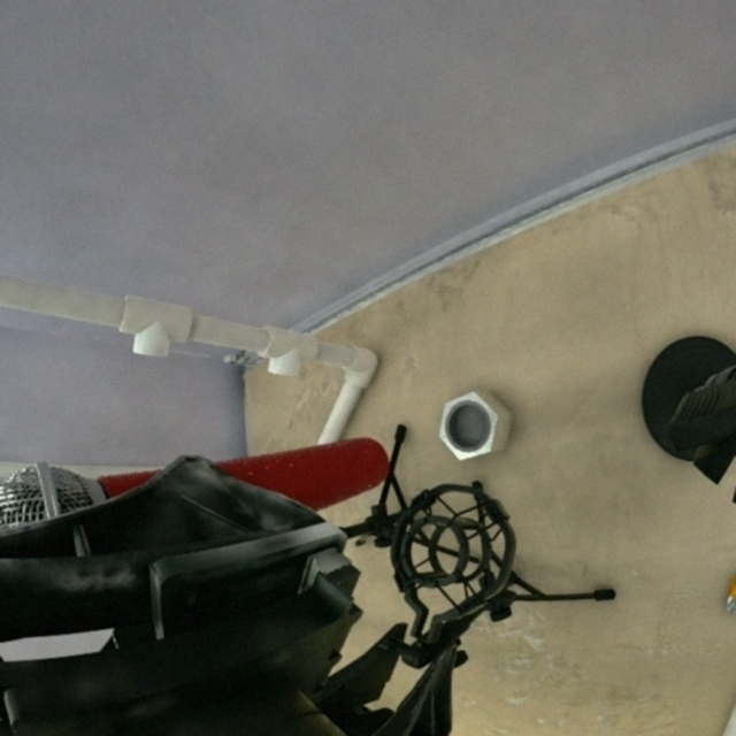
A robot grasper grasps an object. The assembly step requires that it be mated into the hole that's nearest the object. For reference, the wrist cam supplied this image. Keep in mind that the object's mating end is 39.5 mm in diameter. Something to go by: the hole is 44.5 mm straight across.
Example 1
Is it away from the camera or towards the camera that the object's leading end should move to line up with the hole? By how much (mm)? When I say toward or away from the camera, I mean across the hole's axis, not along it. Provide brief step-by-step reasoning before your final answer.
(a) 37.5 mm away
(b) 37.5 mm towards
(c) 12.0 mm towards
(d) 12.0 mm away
Leading end at x=367, y=462, hole at x=467, y=426
Gap along the axis ≈ 135.2 mm
Pushed straight in, it lands at x=459, y=448
Its miss has a component of 10.3 px away from the camera
Scale that way ≈ 0.86 px/mm
Offset = 10.3 / 0.86 = 12.0 mm
=> c
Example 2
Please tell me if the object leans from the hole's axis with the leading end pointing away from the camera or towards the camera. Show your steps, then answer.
Leading end at x=367, y=462
50 mm back along its center line: x=323, y=475
If it were straight, that would be at x=312, y=468
The difference has a component of 8.9 px towards the camera
At about 0.99 px/mm, that's 8.9 / 0.99 = 9.0 mm
Its back end leans asin(9.0 / 50) = 10° that way, so its leading end points away from the camera
=> Away
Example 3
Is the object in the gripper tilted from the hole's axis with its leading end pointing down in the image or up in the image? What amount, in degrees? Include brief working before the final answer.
Leading end at x=367, y=462
50 mm back along its center line: x=323, y=475
If it were straight, that would be at x=312, y=468
The difference has a component of 7.1 px down in the image
At about 1.58 px/mm, that's 7.1 / 1.58 = 4.5 mm
Its back end leans asin(4.5 / 50) = 5° that way, so its leading end points up in the image
=> Up, 5°
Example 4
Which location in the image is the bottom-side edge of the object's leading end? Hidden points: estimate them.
x=370, y=487
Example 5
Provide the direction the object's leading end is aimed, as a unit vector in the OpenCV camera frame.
[0.54, 0.05, 0.84]
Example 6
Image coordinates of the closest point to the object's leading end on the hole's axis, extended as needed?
x=376, y=431
